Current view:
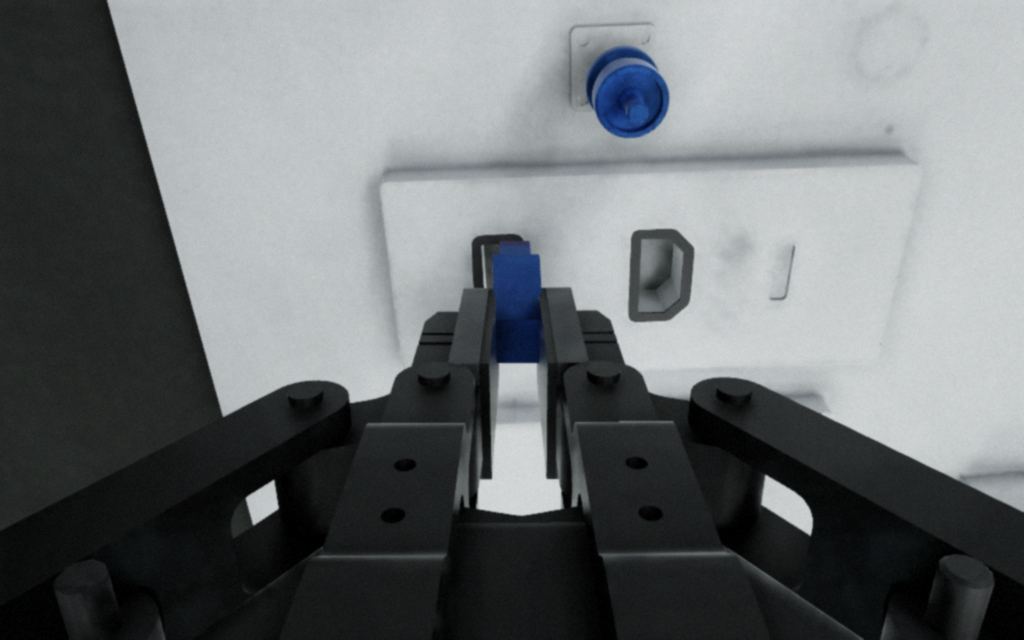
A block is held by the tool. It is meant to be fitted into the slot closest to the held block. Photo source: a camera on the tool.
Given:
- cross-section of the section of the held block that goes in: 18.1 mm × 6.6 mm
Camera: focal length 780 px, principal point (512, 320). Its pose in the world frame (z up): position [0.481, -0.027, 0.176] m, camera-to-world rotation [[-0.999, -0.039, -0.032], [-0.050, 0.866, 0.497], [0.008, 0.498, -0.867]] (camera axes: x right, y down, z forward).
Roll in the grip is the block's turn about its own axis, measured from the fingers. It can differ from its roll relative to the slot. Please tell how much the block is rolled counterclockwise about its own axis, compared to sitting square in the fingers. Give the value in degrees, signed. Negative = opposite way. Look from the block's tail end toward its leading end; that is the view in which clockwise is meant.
0
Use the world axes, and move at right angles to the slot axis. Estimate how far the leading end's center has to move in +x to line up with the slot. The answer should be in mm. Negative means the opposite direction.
3
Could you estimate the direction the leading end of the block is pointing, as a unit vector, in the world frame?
[0.01, 0.00, -1.00]
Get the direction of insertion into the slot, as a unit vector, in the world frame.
[0.00, 0.00, -1.00]
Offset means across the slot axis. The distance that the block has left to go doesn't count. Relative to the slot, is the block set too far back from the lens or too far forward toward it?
Too far forward toward the lens, 4 mm.
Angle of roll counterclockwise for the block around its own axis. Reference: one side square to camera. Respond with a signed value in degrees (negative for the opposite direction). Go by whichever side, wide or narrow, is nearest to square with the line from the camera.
-3
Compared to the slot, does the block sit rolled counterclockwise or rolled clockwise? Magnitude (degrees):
2° clockwise
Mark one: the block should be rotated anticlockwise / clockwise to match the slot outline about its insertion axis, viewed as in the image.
anticlockwise
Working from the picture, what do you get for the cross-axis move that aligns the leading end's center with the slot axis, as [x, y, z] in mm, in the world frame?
[3.1, 4.3, 0.0]
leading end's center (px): (514, 277)
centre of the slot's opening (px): (499, 282)
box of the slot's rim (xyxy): [480, 243, 517, 320]
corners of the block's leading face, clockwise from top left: (499, 240), (529, 240), (528, 312), (500, 313)
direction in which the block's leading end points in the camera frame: [-0.02, -0.50, 0.87]
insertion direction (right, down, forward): [-0.01, -0.50, 0.87]
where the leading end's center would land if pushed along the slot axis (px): (514, 266)
